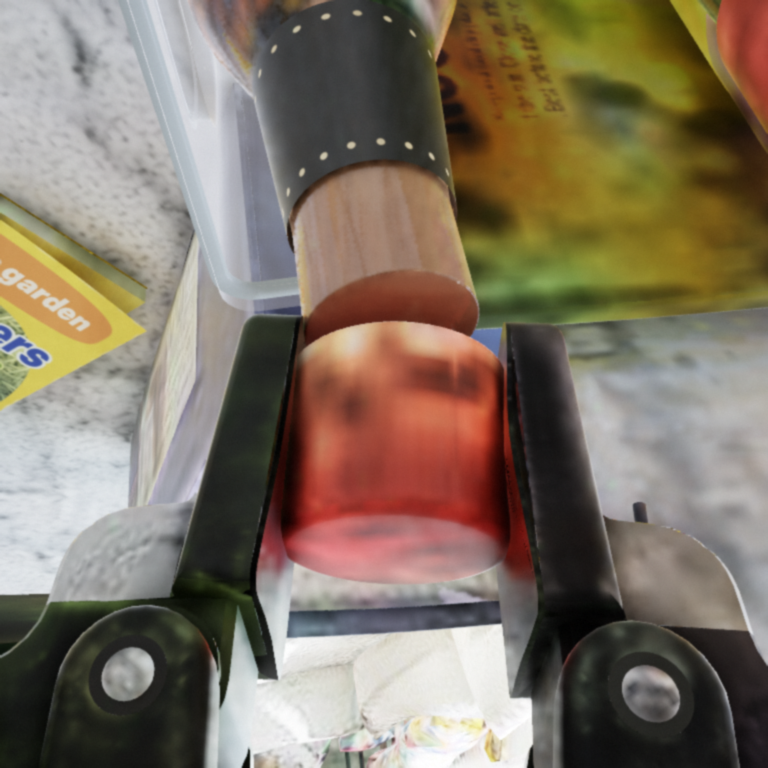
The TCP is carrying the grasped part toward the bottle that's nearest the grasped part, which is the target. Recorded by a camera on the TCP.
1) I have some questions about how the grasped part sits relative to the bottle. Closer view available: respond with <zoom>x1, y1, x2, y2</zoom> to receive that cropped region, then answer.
<zoom>240, 260, 660, 680</zoom>
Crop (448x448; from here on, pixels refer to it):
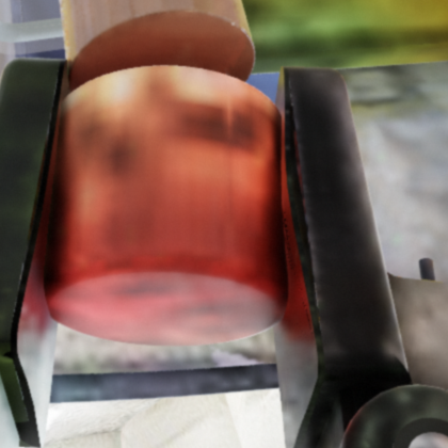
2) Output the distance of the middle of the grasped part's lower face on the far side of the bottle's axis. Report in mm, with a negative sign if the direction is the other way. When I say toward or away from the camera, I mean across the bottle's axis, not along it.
3.2
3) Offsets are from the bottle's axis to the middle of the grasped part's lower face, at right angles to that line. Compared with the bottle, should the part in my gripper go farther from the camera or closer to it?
It should go closer to the camera.
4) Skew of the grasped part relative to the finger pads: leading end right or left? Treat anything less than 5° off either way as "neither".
neither
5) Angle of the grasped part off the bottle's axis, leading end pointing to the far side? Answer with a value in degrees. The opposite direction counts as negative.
-0.3
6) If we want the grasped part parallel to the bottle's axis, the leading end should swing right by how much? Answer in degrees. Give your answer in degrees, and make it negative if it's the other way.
-10.4
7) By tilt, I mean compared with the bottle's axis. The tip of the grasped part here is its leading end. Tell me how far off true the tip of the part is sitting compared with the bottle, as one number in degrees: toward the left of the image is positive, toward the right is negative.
-10.4°
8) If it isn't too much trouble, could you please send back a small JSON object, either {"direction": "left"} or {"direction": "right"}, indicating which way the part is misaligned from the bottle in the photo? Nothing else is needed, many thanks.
{"direction": "left"}
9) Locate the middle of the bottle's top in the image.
(163, 74)
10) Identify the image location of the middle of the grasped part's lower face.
(168, 131)
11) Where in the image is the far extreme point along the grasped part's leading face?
(178, 184)
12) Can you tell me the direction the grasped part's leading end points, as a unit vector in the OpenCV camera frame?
[0.03, -0.86, 0.51]
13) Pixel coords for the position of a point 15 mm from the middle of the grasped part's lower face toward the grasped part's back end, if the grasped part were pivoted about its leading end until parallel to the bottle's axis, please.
(191, 254)
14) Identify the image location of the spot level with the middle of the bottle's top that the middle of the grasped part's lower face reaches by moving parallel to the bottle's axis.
(160, 91)
